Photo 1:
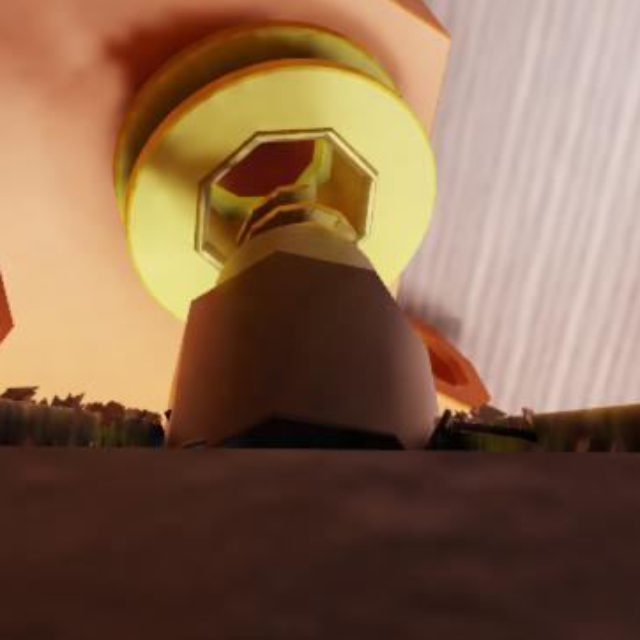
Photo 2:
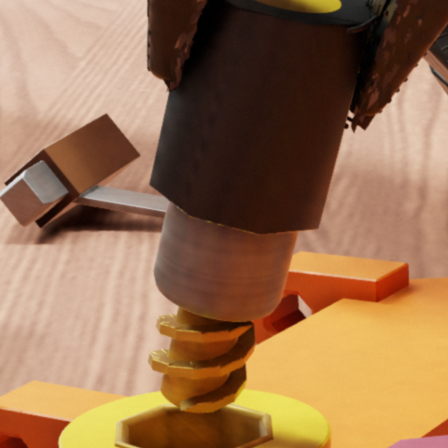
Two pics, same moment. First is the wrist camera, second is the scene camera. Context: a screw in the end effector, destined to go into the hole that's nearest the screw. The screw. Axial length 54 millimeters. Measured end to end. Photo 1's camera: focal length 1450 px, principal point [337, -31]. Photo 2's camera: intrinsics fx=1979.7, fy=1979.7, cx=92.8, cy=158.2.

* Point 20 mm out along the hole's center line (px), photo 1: [338, 327]
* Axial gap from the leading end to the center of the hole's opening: 4.2 mm
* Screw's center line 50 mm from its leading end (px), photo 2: [278, 21]
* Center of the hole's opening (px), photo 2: [194, 428]
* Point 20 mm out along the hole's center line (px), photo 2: [184, 274]
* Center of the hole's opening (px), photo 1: [286, 212]
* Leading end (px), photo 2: [191, 396]
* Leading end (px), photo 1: [297, 235]
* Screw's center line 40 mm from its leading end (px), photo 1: [299, 447]
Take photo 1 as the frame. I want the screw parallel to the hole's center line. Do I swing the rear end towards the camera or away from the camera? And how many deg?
Away, 15.2°
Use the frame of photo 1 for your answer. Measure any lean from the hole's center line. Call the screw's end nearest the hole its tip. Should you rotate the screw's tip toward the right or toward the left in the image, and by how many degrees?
Toward the left, 9.4°
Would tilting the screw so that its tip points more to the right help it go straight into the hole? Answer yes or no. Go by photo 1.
no
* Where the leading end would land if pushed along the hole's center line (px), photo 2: [193, 427]
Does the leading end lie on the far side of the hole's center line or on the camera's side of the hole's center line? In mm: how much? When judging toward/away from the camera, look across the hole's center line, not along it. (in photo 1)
Far side, 0.2 mm
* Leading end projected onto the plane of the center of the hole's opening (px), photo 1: [287, 213]
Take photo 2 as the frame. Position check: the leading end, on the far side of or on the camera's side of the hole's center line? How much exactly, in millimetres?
Far side, 0.1 mm
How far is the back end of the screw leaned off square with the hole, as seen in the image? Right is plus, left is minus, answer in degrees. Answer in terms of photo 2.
14.8°
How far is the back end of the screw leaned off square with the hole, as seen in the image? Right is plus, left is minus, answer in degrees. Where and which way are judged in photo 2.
14.8°
